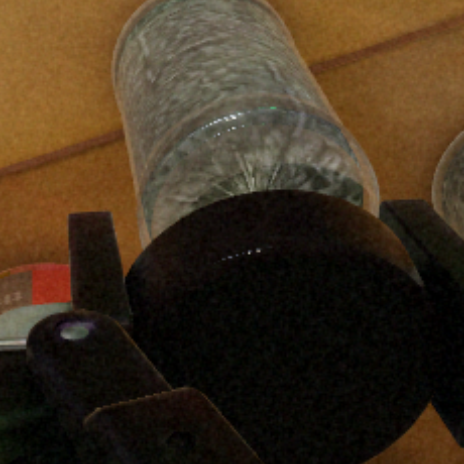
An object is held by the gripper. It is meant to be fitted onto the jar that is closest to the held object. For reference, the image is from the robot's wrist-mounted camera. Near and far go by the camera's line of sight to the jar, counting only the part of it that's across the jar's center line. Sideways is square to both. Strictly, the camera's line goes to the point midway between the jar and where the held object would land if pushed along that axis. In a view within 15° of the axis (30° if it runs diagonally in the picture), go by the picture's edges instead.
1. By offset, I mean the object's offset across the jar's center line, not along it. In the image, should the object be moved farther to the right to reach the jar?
Yes
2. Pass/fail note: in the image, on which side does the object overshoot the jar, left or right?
Left
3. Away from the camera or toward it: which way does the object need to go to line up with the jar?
away
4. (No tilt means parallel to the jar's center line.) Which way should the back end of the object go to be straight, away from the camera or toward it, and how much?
Toward the camera, 4 degrees.
